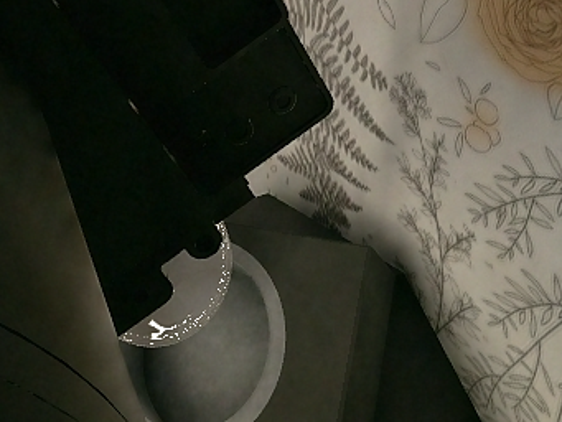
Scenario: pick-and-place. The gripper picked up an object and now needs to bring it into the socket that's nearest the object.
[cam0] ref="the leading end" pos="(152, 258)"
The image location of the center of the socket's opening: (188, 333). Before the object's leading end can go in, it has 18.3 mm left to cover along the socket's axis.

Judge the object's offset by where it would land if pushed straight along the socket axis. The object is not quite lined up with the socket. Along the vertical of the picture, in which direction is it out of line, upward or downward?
Upward
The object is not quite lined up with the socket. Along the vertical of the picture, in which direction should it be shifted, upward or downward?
Downward
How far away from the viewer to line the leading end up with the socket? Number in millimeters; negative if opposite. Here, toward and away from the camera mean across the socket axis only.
-20
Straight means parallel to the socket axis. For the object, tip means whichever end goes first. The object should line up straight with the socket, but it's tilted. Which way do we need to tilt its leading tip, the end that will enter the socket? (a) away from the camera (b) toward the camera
b
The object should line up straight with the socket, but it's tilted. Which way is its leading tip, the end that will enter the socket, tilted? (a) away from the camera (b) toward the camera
a
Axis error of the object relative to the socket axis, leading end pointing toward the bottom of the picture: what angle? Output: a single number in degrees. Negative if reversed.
-1
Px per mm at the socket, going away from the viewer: 2.2
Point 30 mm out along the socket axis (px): (148, 305)
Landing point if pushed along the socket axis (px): (174, 275)
